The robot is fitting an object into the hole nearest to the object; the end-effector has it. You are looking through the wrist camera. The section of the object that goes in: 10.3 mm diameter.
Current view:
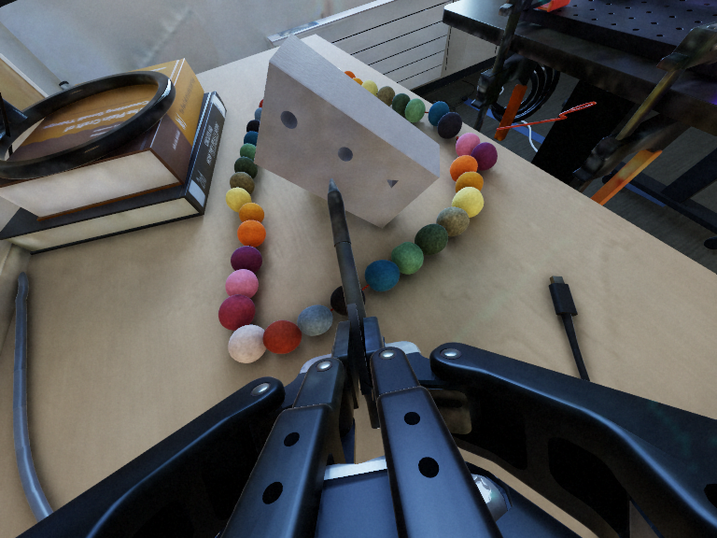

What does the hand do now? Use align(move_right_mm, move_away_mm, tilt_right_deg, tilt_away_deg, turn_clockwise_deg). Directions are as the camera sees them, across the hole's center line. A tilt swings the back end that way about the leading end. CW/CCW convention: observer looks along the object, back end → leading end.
align(4.1, -1.5, -22, -2, 0)
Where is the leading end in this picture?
[331, 179]
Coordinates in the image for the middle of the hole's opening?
[345, 154]
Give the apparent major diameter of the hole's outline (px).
16 px
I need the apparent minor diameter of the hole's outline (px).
13 px
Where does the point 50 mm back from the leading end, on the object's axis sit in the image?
[343, 245]
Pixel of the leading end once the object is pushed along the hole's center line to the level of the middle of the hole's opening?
[339, 153]
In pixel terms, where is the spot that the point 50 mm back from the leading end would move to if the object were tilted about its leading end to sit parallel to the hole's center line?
[312, 239]
